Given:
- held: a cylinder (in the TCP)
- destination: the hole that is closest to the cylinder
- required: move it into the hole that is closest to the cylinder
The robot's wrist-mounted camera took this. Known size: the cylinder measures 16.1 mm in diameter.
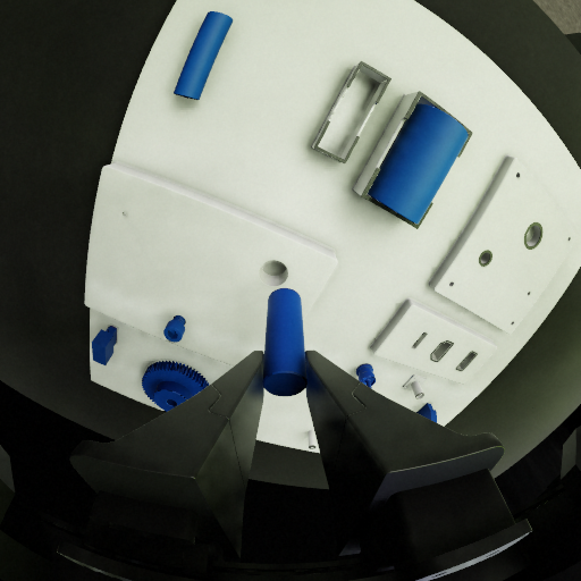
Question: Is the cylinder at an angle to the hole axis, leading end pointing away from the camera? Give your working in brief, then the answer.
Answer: If it were straight, the cylinder would be seen about 32° from end-on
It's seen about 38° from end-on
Its back end leans 38 - 32 = 6° away from the camera, so its leading end points toward the camera
Answer: No
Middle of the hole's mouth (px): (273, 273)
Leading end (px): (284, 300)
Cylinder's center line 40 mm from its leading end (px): (284, 365)
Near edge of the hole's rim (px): (273, 260)
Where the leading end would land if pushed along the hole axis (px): (284, 271)
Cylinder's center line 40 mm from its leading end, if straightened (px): (284, 357)
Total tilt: 6 degrees
